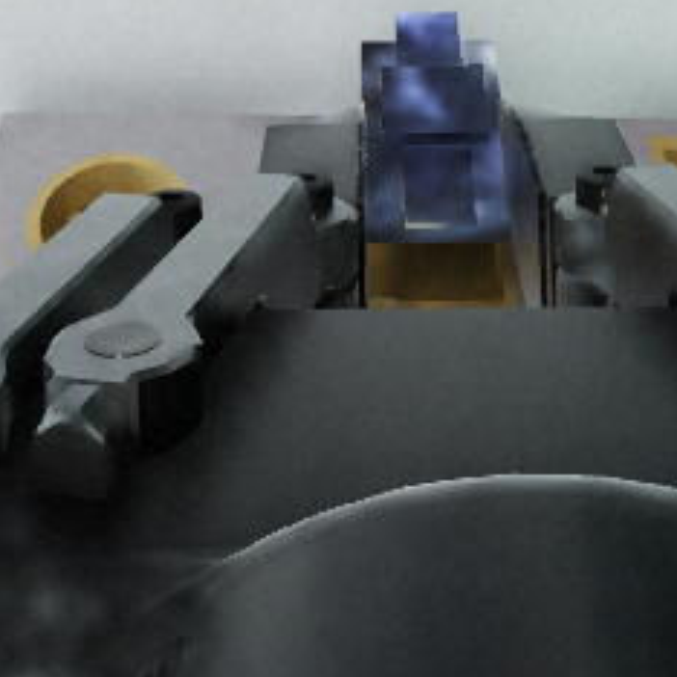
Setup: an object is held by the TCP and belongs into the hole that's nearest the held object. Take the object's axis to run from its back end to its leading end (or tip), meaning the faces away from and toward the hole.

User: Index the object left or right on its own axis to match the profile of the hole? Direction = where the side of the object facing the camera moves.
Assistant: Left
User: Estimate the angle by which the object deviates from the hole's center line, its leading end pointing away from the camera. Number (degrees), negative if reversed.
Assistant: 6
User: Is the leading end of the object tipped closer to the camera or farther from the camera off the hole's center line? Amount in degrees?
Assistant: Farther, 6°
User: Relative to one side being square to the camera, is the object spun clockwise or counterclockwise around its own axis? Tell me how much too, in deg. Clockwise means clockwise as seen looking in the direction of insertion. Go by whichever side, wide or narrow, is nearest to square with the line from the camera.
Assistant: Counterclockwise, 6°
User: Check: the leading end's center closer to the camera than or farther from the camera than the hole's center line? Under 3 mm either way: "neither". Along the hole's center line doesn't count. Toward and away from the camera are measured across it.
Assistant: neither
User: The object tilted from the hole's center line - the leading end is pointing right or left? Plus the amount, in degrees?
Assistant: Left, 1°
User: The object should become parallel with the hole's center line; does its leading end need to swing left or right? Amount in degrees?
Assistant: Right, 1°
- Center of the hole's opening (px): (428, 219)
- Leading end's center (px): (430, 158)
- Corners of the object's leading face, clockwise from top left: (360, 83), (490, 81), (508, 241), (364, 243)
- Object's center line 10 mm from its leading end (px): (433, 110)
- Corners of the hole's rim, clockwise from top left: (359, 146), (491, 147), (504, 300), (358, 299)
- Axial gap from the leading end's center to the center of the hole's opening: 14.4 mm
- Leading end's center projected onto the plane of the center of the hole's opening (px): (428, 232)
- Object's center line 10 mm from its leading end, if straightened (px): (432, 104)
